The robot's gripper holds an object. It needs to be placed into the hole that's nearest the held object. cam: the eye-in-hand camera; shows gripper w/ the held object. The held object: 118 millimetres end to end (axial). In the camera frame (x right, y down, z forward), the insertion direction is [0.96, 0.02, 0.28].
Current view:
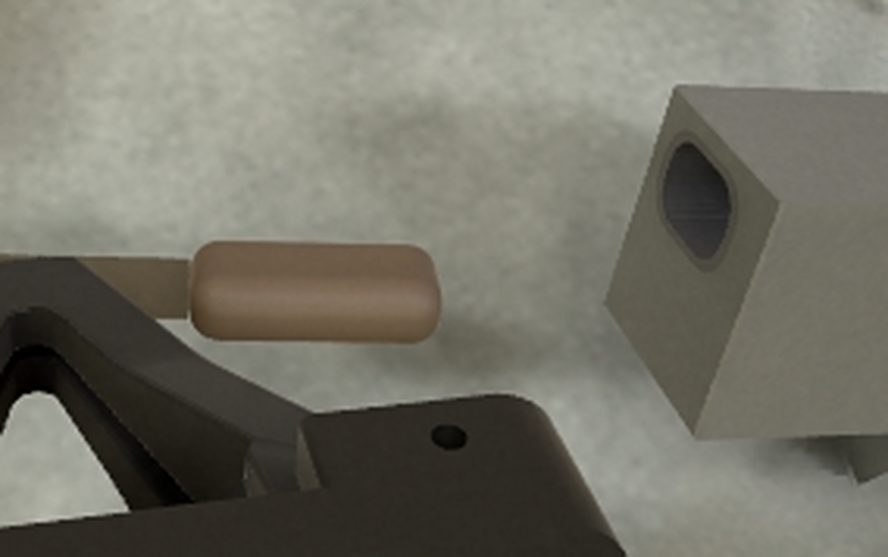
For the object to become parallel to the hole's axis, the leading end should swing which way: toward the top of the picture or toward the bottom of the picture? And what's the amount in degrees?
up, 1.1 degrees
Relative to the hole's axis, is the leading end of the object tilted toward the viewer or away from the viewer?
toward
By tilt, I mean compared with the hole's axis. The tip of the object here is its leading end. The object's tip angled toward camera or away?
toward
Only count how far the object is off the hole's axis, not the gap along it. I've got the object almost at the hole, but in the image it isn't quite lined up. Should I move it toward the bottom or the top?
top
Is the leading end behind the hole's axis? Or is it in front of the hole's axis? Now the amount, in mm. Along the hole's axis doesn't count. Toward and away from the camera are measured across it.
behind, 16 mm
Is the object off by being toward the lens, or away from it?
Away from the lens, 16 mm.
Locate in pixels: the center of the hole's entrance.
[695, 200]
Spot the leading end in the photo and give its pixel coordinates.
[438, 294]
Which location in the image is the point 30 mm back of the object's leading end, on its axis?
[212, 289]
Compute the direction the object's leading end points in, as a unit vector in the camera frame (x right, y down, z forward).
[1.00, 0.03, 0.06]
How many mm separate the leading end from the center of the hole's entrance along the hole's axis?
29 mm
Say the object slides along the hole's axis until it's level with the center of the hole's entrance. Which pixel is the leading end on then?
[635, 293]
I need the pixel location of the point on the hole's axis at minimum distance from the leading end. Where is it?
[486, 197]
